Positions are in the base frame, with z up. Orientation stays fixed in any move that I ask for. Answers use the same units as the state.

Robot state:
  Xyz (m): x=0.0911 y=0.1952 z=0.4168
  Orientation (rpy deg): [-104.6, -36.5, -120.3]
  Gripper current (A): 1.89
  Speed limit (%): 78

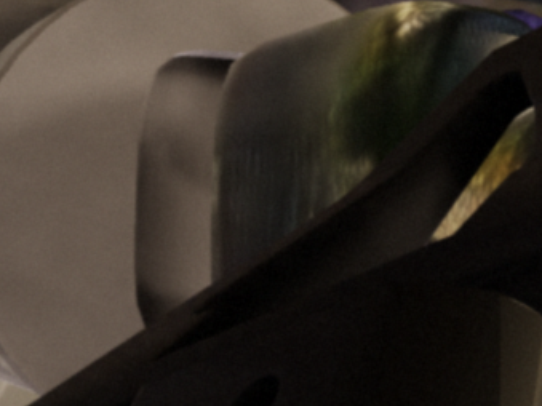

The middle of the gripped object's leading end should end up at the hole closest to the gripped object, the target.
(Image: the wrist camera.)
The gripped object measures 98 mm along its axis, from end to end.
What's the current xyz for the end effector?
x=0.0911 y=0.1952 z=0.4168
